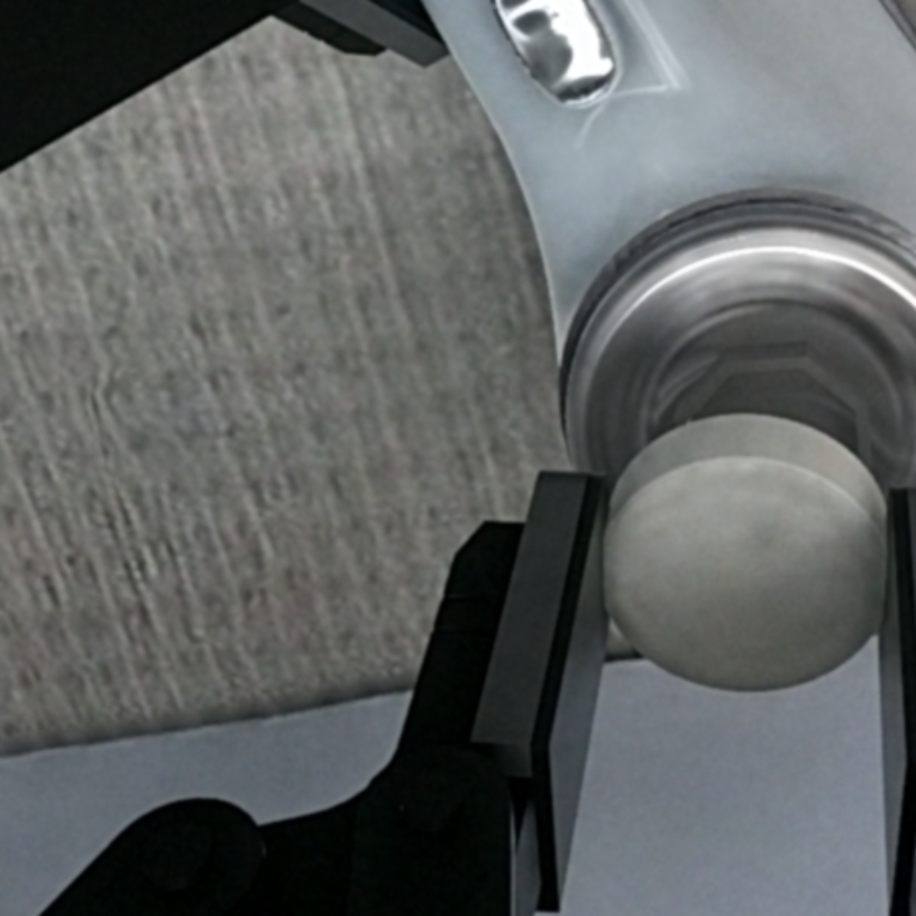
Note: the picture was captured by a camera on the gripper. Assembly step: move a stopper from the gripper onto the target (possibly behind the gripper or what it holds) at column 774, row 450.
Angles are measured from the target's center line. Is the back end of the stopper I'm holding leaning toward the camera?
No.

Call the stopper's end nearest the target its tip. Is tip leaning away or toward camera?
toward

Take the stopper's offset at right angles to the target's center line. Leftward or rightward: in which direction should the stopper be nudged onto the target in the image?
Rightward
